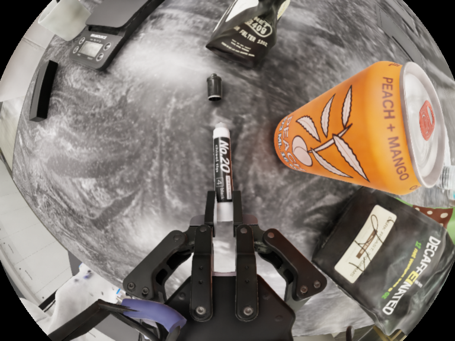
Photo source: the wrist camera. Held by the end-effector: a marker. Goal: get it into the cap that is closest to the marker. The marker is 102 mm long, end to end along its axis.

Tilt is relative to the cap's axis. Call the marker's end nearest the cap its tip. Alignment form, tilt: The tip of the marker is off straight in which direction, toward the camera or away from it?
The tip is off straight by 17° away from the camera.
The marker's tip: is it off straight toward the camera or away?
Away, by 17°.
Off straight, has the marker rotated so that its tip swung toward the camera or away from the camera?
Away from the camera
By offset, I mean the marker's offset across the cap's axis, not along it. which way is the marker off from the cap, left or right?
right
